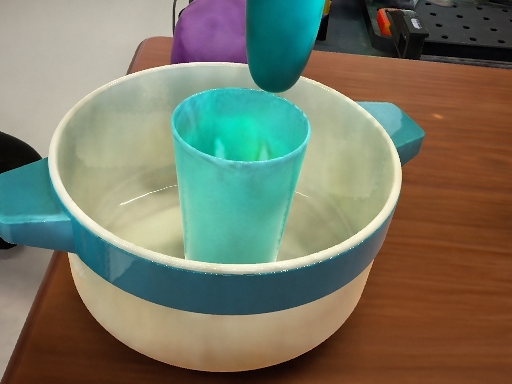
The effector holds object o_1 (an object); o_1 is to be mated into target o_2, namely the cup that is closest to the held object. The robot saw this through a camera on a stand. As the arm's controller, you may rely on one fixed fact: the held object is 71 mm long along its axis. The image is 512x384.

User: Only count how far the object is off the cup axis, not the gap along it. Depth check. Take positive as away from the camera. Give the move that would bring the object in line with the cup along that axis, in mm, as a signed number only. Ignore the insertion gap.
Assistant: -2.5
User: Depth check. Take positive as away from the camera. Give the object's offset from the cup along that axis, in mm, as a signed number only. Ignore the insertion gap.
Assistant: +2.5
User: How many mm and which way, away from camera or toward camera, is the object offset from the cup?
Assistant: 2.5 mm away from the camera.
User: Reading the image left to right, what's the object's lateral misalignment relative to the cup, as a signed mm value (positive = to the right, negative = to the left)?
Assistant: +9.4 mm
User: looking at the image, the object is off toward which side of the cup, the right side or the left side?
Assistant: the right side
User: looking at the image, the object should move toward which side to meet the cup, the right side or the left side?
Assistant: the left side
